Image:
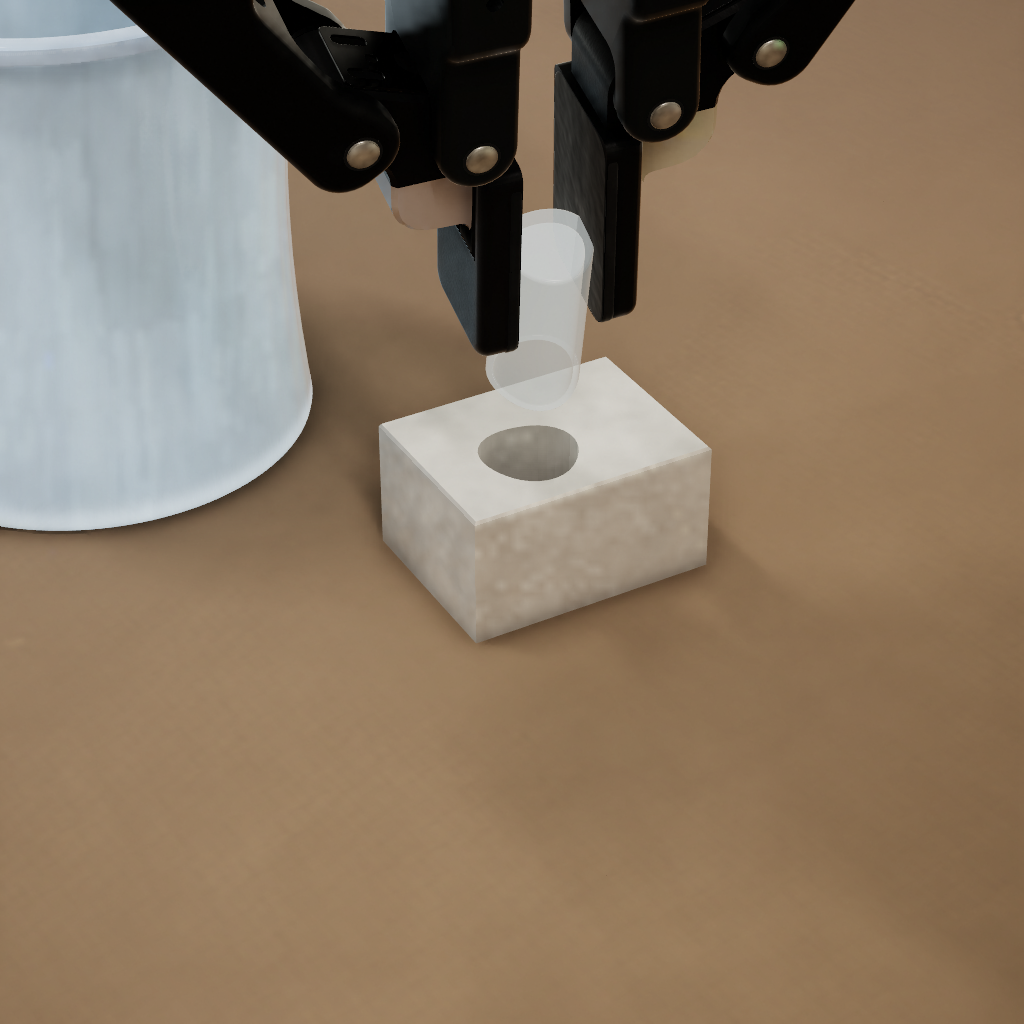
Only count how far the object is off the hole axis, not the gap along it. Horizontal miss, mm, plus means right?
0.7 mm

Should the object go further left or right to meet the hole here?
left

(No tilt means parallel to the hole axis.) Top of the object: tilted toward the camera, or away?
Toward

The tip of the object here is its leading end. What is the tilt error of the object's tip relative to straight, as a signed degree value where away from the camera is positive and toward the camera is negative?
+23°

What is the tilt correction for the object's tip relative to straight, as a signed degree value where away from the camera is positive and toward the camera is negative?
-23°

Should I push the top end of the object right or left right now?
Left

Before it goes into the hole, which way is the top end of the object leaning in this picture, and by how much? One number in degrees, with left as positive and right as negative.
-4°
